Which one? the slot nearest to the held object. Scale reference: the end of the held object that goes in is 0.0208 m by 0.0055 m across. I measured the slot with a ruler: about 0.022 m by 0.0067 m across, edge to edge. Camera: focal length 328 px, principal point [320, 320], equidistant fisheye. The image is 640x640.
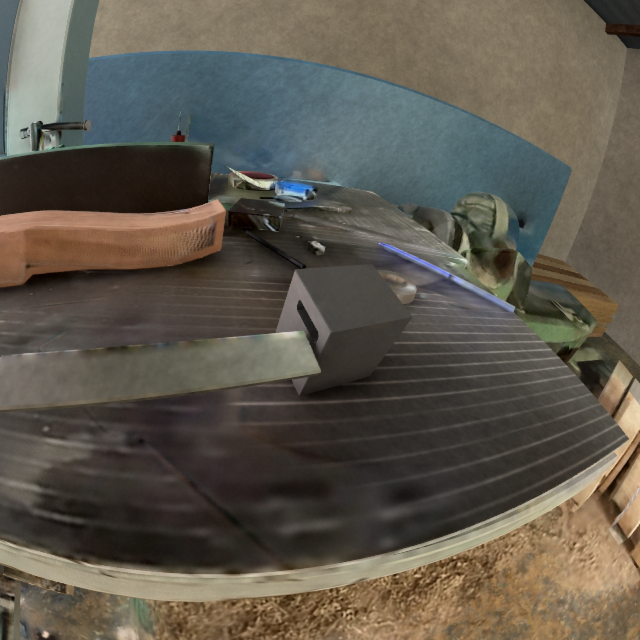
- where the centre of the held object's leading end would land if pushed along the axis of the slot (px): [315, 352]
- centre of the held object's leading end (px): [312, 352]
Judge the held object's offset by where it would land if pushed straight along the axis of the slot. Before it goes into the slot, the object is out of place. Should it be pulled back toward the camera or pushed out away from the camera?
Pushed out
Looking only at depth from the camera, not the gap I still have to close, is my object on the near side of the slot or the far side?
It's on the near side.
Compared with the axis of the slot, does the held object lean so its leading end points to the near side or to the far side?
far side
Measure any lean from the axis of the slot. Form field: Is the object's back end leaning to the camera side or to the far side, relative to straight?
The back end leans 2° to the camera side.
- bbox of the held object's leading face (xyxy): [304, 331, 321, 374]
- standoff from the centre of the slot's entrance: 1.4 mm
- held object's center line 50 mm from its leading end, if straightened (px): [199, 375]
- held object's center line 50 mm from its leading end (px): [198, 369]
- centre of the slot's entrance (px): [307, 320]
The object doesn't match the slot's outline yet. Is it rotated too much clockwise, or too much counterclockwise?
It's rotated too much clockwise.
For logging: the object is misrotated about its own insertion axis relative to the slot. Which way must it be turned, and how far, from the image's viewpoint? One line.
counterclockwise 11 degrees
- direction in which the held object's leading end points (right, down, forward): [0.85, -0.09, 0.52]
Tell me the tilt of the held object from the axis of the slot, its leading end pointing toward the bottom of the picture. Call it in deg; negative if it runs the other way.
3
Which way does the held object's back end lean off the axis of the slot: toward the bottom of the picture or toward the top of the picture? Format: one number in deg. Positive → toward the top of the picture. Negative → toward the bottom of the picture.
3
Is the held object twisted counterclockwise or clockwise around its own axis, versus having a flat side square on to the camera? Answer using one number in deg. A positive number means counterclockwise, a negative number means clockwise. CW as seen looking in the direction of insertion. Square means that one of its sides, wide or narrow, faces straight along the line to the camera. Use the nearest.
21
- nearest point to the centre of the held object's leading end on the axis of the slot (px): [304, 321]
